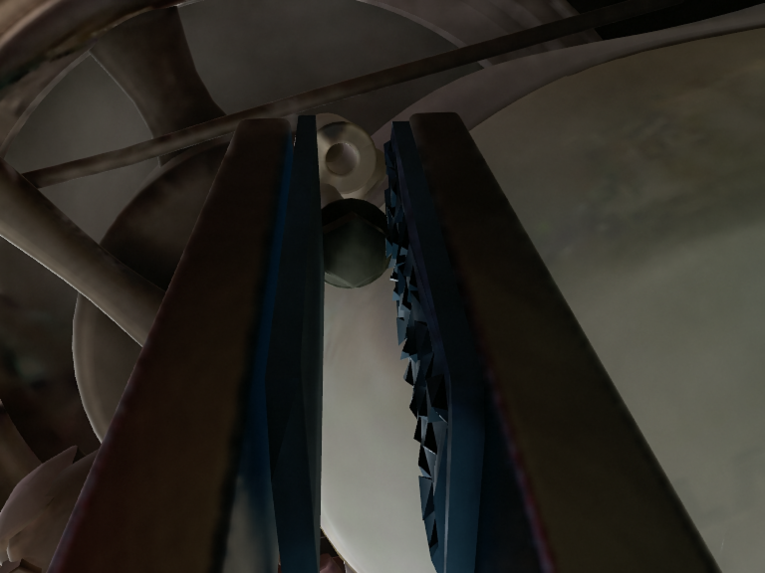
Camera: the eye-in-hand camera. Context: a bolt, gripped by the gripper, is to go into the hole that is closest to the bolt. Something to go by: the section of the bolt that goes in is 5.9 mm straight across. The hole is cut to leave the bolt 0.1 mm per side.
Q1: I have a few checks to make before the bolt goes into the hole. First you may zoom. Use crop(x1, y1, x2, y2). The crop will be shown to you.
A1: crop(220, 120, 380, 280)
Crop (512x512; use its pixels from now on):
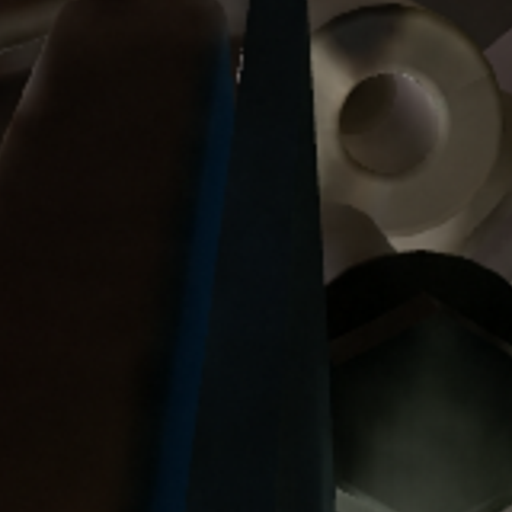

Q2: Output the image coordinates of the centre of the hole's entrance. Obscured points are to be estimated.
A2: (389, 124)

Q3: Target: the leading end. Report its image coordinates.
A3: (330, 255)

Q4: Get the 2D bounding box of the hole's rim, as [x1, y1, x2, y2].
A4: [339, 73, 439, 174]

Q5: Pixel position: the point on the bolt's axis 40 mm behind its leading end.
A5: (435, 430)

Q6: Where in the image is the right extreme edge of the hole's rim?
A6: (440, 123)

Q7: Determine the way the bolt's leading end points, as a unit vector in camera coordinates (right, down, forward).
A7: [-0.17, -0.28, 0.95]

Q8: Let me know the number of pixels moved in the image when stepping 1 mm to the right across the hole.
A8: 15.5

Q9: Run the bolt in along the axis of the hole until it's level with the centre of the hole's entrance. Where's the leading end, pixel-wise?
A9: (286, 181)

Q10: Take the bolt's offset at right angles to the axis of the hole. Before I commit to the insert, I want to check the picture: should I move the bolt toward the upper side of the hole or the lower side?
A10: Move it toward the upper side in the picture.

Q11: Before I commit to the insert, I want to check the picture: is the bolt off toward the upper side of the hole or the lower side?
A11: It's off toward the lower side in the picture.
